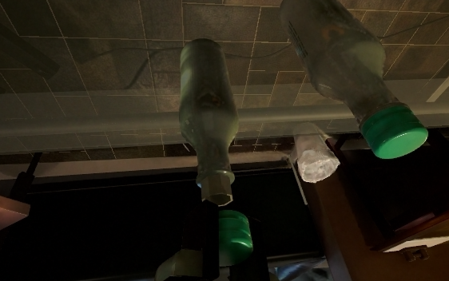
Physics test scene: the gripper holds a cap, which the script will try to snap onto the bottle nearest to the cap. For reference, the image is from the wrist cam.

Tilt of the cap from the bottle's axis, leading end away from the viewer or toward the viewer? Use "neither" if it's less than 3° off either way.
away
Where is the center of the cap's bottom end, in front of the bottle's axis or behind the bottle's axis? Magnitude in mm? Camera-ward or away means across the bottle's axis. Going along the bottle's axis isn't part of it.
15.0 mm in front
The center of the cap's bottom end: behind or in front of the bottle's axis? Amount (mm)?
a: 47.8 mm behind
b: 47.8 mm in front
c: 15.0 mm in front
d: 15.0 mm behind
c
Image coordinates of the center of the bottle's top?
[217, 200]
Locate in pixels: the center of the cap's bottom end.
[224, 224]
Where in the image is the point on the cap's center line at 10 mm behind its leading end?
[226, 241]
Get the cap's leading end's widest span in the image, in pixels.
48
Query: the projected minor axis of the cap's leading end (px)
28
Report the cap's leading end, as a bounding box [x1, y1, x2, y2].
[200, 209, 248, 237]
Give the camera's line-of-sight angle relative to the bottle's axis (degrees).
65
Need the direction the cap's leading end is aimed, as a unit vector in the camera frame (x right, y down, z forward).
[-0.10, -0.61, 0.79]
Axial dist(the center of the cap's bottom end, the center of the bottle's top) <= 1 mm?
no
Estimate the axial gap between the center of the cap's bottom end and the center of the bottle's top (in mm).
21.4
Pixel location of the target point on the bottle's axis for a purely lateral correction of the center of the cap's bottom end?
[221, 233]
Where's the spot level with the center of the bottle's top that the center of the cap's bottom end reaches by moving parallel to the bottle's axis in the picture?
[220, 188]
